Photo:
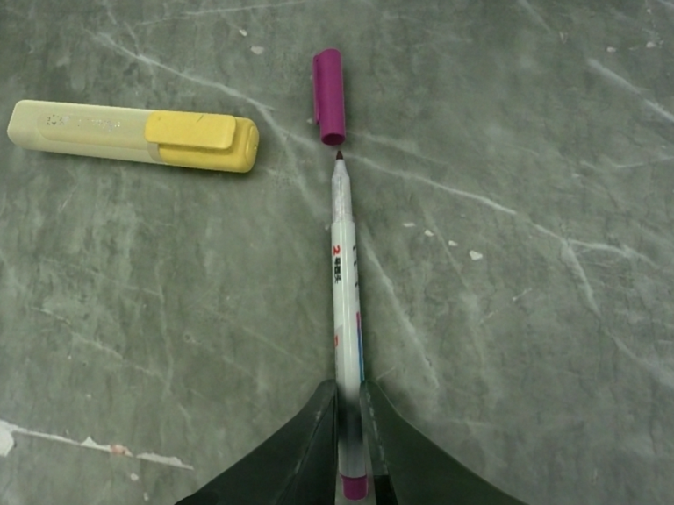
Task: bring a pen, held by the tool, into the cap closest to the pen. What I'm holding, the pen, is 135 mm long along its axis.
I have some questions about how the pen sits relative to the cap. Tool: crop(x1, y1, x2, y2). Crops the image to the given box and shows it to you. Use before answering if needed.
crop(280, 110, 380, 210)
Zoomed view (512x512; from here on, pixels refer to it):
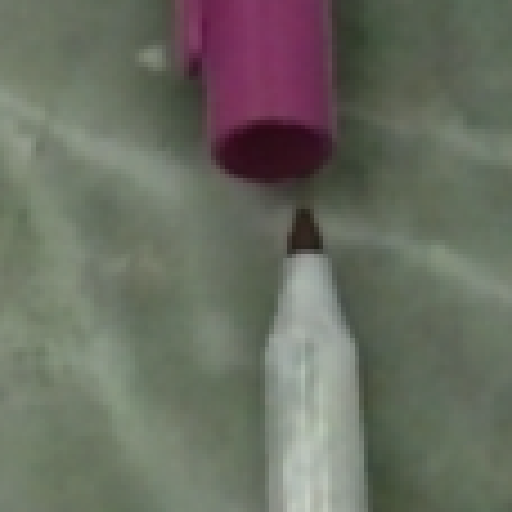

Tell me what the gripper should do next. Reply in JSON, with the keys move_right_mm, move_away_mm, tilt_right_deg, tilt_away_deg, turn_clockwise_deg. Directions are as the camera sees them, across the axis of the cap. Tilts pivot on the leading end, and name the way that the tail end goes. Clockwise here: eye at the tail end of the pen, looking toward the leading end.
{"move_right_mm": -2.4, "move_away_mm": -4.5, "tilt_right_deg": 1, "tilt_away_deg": 4, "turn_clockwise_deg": 0}
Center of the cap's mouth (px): (273, 152)
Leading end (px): (303, 208)
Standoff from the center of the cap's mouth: 3.0 mm
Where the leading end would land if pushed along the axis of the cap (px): (301, 177)
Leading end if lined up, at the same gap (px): (275, 184)
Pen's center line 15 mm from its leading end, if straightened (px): (313, 367)
